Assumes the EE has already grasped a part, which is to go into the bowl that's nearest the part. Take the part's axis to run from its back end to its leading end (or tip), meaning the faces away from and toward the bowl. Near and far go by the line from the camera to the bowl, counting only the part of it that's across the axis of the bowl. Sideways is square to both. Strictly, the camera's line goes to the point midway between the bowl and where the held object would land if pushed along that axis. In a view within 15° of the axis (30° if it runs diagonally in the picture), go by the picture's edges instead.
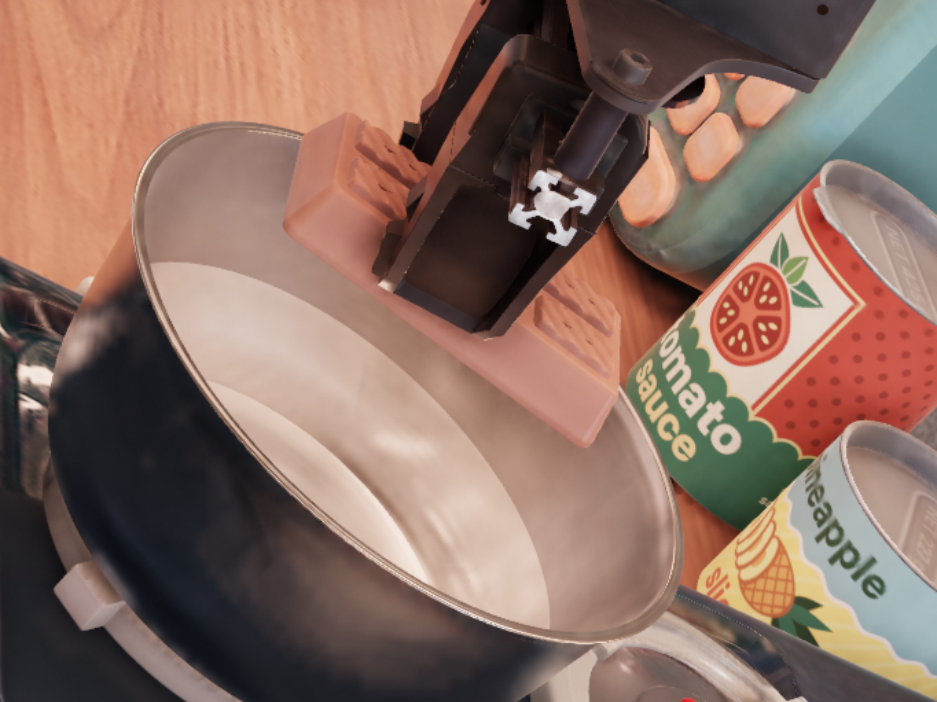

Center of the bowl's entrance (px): [421, 370]
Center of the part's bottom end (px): [443, 292]
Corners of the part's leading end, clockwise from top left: [301, 132], [591, 348], [587, 454], [279, 230]
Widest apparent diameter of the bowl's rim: 660 px
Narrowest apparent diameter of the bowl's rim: 306 px
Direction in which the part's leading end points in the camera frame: [-0.64, 0.63, 0.45]
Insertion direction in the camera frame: [-0.60, 0.65, 0.46]
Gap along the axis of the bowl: 0.0055 m
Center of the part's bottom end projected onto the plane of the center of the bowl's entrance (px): [424, 313]

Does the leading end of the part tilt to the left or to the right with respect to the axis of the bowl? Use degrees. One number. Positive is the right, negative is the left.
-2

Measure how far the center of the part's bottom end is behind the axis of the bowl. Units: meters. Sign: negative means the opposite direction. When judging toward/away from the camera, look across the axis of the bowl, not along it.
0.0169

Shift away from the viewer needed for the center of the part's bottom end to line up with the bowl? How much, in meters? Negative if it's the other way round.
-0.0169

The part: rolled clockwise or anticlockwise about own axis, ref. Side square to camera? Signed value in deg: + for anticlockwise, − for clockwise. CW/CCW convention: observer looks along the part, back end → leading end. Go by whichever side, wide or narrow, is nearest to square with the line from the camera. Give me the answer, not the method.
18
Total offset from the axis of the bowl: 0.0180 m
